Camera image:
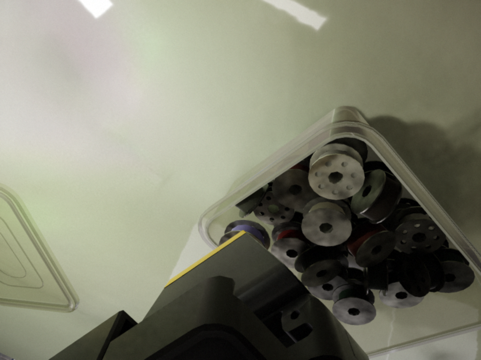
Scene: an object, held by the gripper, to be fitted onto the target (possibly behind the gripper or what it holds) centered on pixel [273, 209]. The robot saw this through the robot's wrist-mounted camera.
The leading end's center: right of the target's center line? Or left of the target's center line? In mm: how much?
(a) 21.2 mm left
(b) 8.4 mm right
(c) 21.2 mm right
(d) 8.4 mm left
d
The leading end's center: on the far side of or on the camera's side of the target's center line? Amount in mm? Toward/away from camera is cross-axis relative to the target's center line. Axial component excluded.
far side, 1.4 mm
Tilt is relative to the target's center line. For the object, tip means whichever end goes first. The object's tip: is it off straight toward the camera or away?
Away, by 4°.
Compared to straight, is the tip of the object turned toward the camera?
No
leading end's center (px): (247, 238)
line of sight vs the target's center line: 39 degrees
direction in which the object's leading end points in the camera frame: [0.26, -0.48, 0.84]
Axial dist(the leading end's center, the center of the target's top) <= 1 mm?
no
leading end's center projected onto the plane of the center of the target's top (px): (256, 207)
